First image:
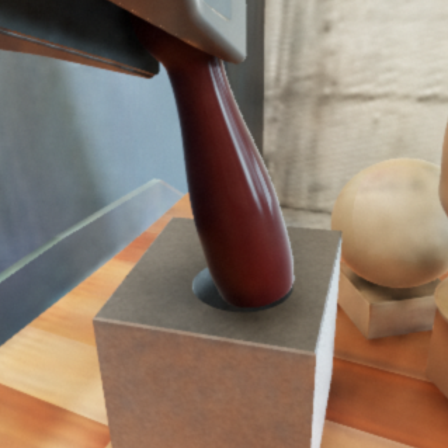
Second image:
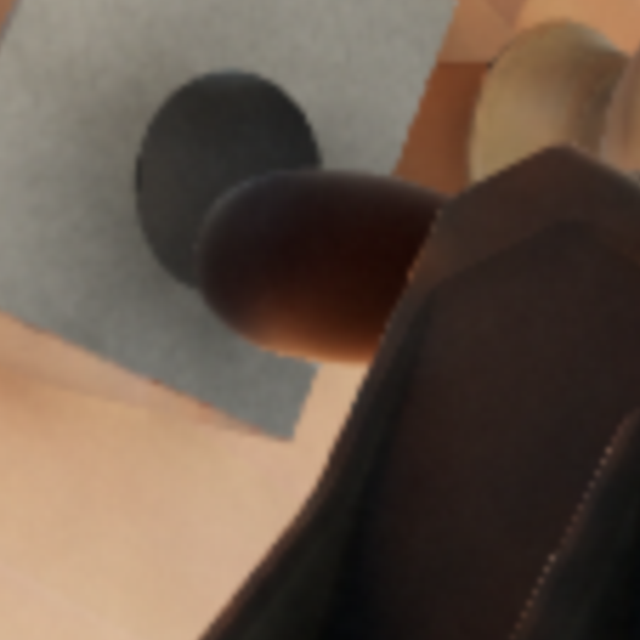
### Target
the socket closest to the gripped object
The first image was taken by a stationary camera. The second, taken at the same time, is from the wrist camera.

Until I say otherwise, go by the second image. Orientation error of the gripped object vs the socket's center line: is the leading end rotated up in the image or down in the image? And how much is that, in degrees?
Down, 0.2°

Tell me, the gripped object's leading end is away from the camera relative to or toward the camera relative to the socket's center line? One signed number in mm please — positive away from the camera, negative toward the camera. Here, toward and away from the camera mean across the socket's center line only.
2.4

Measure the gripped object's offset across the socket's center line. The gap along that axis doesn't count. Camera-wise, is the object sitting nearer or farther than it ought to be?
farther

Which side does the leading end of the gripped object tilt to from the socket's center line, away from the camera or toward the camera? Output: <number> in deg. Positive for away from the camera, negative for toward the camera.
13.3

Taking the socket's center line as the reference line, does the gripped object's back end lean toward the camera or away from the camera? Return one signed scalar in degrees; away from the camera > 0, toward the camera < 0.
-13.3

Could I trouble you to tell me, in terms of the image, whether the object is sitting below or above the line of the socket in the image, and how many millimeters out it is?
Below, 7.7 mm

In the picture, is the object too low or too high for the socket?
It's too low in the picture.
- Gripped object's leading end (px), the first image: [257, 287]
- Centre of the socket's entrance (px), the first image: [241, 284]
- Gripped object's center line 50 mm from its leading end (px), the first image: [198, 78]
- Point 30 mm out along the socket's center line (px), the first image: [240, 169]
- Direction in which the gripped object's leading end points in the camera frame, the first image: [0.32, 0.85, 0.42]
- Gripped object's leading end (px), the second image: [266, 258]
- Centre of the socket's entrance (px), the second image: [233, 183]
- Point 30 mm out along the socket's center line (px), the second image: [424, 191]
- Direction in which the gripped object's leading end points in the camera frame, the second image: [-0.53, 0.01, 0.85]
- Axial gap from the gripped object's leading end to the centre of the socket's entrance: 3.6 mm
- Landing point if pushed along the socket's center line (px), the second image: [246, 256]
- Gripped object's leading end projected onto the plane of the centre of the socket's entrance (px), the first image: [257, 300]
